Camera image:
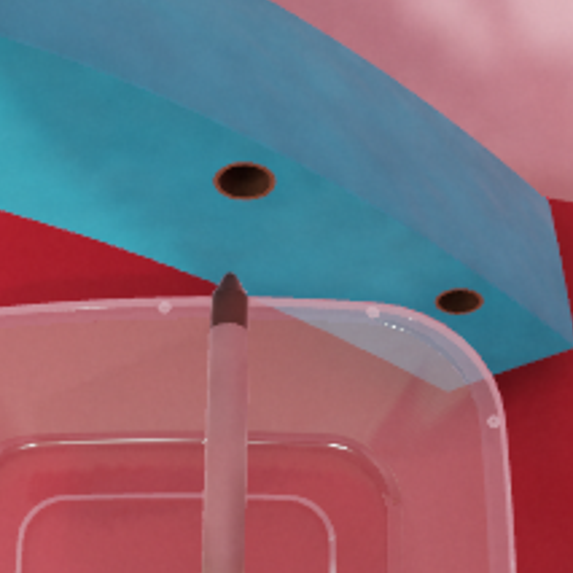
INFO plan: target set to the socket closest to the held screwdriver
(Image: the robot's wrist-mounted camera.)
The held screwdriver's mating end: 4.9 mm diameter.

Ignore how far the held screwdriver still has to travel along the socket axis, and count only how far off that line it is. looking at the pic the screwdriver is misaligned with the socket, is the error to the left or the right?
to the left

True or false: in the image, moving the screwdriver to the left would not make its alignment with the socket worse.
False

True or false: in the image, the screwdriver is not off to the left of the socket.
False

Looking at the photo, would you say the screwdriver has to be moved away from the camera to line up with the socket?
Yes
